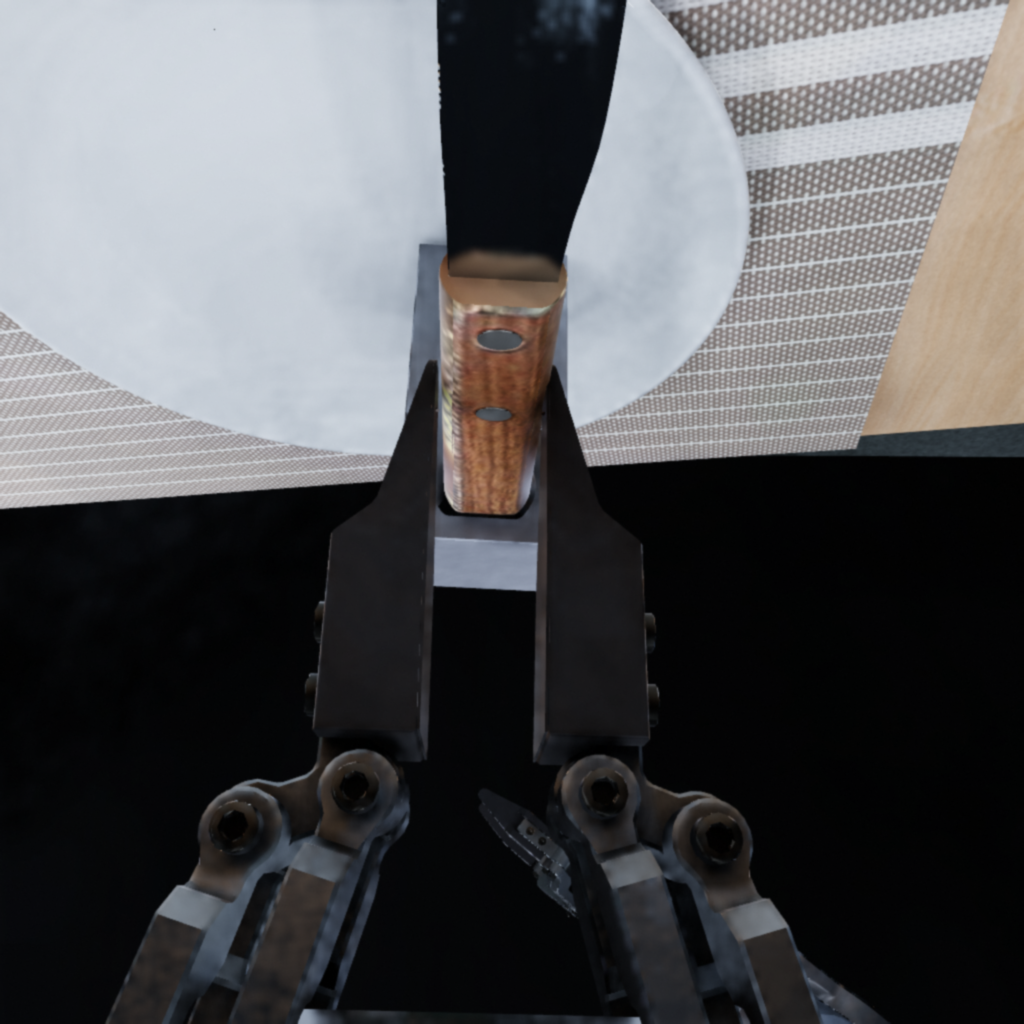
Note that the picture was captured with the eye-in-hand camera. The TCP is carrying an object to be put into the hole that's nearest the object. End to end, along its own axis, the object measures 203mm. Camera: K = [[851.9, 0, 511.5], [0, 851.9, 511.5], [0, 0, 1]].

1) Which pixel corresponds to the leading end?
(486, 490)

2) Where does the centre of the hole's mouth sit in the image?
(483, 483)

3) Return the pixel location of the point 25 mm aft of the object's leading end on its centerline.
(489, 457)

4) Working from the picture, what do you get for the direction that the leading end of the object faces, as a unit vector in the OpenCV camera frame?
[-0.05, 0.24, 0.97]

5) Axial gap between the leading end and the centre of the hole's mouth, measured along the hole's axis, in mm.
2.1 mm

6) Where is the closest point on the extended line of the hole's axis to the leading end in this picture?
(483, 479)

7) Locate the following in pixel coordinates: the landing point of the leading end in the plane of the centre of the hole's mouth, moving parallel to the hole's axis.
(486, 493)

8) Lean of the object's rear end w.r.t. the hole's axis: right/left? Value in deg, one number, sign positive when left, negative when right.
1

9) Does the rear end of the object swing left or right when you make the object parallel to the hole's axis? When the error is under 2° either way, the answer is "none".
none

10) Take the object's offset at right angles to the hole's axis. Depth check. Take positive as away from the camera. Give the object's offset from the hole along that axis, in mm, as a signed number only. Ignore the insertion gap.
-2.6

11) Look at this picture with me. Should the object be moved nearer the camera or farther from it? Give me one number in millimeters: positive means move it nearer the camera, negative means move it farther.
-2.6 mm

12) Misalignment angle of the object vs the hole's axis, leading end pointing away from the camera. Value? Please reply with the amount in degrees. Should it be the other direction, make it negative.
9

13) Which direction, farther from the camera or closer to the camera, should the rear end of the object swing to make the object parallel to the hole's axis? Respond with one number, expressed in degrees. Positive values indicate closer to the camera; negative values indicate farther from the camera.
-9
